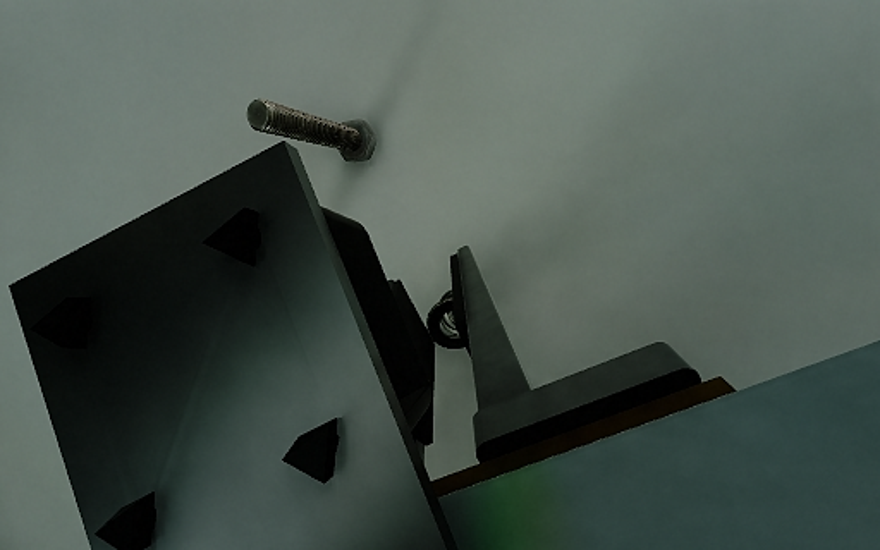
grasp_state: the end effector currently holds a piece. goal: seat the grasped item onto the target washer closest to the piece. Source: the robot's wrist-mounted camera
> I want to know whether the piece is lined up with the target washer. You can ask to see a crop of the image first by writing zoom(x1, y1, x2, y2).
zoom(380, 230, 560, 410)
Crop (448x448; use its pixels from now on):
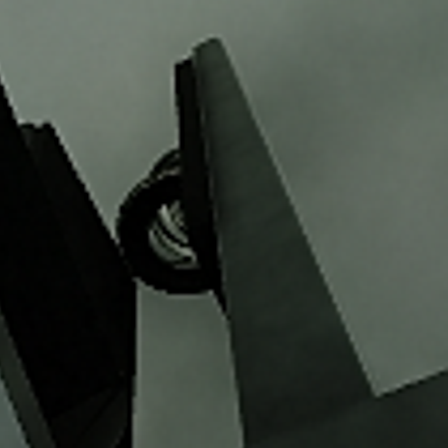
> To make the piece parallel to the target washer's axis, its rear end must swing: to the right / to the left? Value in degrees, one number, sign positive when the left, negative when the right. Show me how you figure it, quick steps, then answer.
Leading end at (184, 228)
10 mm back along its center line: (185, 261)
If it were straight, that would be at (161, 248)
The difference has a component of 22.6 px to the right
At about 7.05 px/mm, that's 22.6 / 7.05 = 3.2 mm
Its rear end leans asin(3.2 / 10) = 19° that way, so its leading end points to the left
Answer: 19
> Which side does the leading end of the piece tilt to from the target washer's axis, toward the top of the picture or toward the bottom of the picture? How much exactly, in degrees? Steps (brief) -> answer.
Leading end at (184, 228)
10 mm back along its center line: (185, 261)
If it were straight, that would be at (161, 248)
The difference has a component of 11.9 px toward the bottom of the picture
At about 7.11 px/mm, that's 11.9 / 7.11 = 1.7 mm
Its rear end leans asin(1.7 / 10) = 10° that way, so its leading end points toward the top of the picture
Answer: 10 degrees up
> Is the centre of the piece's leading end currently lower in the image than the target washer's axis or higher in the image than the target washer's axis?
Higher
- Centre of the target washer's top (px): (198, 204)
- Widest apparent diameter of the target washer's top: 119 px
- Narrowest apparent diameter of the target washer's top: 109 px
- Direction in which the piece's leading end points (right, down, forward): [0.01, -0.33, 0.94]
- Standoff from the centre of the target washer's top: 21.3 mm
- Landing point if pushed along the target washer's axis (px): (223, 195)
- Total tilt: 21 degrees
